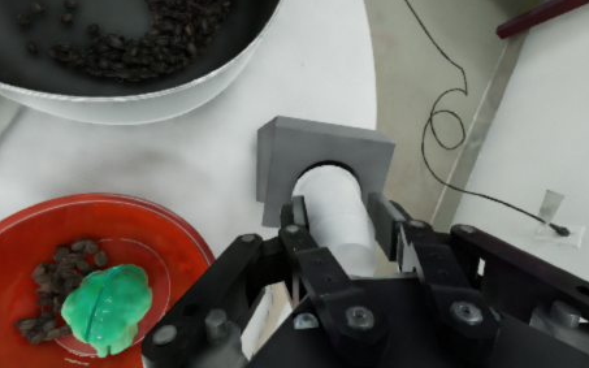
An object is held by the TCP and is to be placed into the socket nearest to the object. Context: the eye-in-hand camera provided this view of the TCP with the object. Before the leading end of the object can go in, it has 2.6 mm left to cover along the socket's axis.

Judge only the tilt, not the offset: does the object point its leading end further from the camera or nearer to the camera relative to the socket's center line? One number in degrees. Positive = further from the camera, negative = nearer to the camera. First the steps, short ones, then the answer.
Leading end at [326, 196]
50 mm back along its center line: [340, 241]
If it were straight, that would be at [337, 238]
The difference has a component of 3.8 px further from the camera
At about 1.61 px/mm, that's 3.8 / 1.61 = 2.4 mm
Its tail end leans asin(2.4 / 50) = 3° that way, so its leading end points nearer to the camera
=> -3

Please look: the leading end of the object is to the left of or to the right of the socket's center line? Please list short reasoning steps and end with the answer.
Leading end at [326, 196], socket at [328, 192]
Gap along the axis ≈ 2.6 mm
Pushed straight in, it lands at [325, 195]
Its miss has a component of 2.9 px to the left
Scale that way ≈ 1.43 px/mm
Offset = 2.9 / 1.43 = 2.0 mm
=> Left
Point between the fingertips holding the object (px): [334, 208]
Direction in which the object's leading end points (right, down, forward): [-0.04, -0.36, 0.93]
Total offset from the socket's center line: 2.4 mm
